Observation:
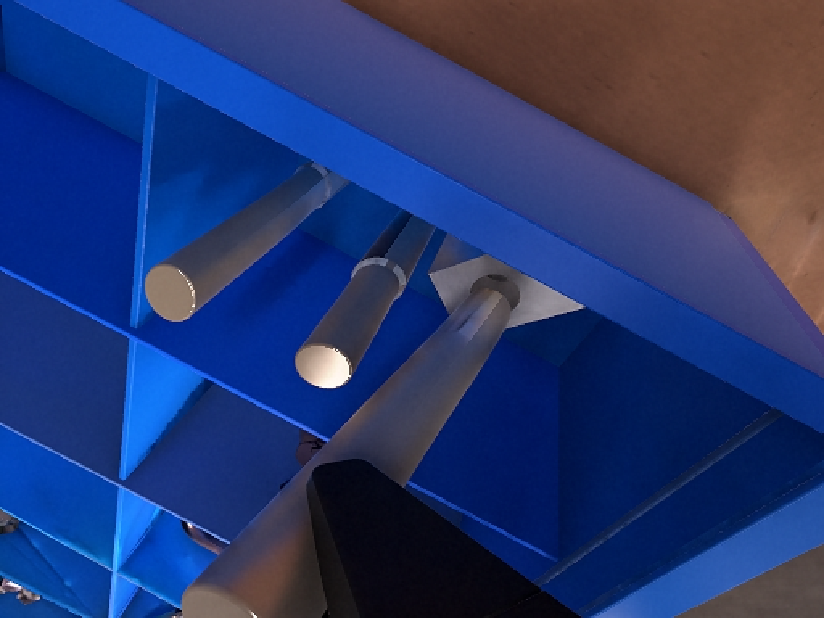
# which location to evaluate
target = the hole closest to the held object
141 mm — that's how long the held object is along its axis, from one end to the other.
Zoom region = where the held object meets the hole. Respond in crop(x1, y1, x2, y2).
crop(360, 250, 580, 470)
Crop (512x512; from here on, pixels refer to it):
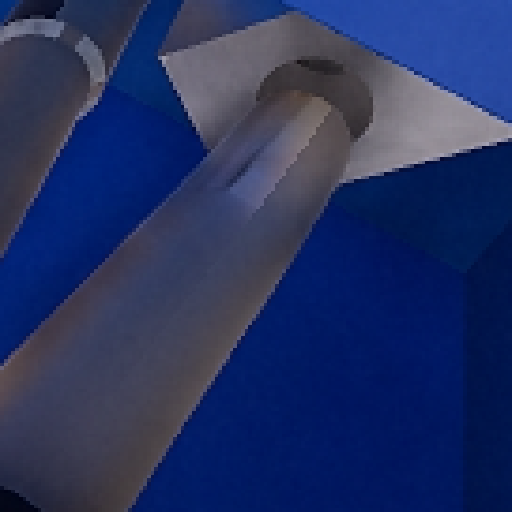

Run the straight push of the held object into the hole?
No. Swing the held object's rear end 10° right and 9° away from the camera, pivoting on its leading end. Shift the held object 1.3 mm right. Then guide it straight in.
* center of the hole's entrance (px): (314, 106)
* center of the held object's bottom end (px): (299, 137)
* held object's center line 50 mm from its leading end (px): (198, 264)
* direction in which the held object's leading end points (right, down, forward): [0.40, -0.33, 0.86]
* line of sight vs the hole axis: 30°
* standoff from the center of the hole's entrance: 11.5 mm
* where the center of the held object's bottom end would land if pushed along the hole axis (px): (307, 104)
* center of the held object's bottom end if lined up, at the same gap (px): (306, 139)
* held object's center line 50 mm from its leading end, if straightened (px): (253, 333)
